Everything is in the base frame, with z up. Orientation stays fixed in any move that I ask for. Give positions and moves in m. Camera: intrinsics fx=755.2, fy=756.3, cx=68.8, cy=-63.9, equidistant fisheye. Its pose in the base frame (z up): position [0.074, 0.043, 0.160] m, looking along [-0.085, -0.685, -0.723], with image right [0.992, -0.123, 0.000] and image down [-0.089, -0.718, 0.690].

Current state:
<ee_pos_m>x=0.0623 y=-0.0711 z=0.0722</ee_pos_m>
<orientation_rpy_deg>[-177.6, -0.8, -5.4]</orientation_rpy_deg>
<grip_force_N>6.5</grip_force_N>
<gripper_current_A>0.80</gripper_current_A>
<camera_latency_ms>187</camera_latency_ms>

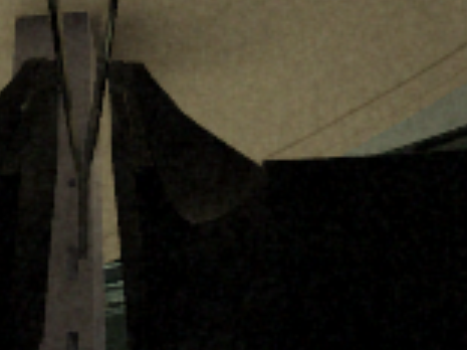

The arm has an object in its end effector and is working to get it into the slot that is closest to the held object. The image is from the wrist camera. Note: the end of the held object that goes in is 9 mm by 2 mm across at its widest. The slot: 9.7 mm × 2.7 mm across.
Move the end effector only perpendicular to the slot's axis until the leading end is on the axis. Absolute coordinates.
x=0.0587 y=-0.0711 z=0.0706

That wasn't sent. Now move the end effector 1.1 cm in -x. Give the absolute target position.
x=0.0513 y=-0.0711 z=0.0722

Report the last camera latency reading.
187 ms
